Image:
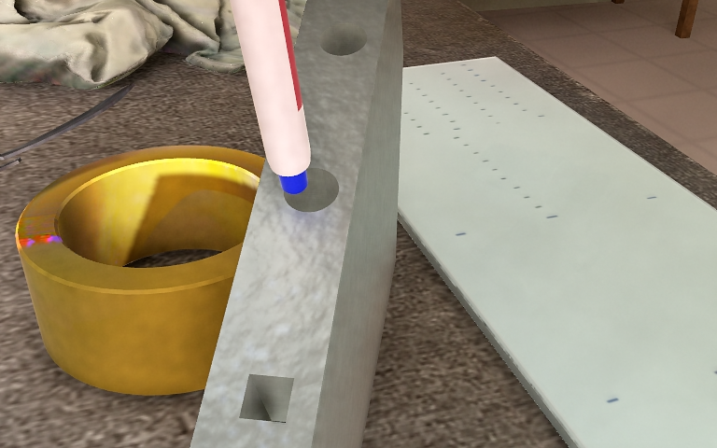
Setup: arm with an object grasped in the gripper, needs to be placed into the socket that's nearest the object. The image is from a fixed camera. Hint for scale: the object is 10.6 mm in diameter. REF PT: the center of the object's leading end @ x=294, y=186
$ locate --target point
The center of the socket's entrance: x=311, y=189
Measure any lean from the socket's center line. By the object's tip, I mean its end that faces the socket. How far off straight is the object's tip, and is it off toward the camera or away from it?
5°, toward the camera

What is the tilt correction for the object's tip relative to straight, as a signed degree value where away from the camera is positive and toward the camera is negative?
+5°

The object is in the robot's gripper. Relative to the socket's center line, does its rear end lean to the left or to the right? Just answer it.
Right

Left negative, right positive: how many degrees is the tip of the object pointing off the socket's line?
-2°
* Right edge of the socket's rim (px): x=338, y=183
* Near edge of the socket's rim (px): x=316, y=211
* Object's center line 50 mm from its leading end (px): x=260, y=14
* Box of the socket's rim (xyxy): [283, 167, 339, 212]
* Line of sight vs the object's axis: 44 deg
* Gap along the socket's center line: 3 mm
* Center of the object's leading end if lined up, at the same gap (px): x=309, y=182
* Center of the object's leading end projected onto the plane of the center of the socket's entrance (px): x=296, y=192
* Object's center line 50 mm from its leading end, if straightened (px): x=256, y=29
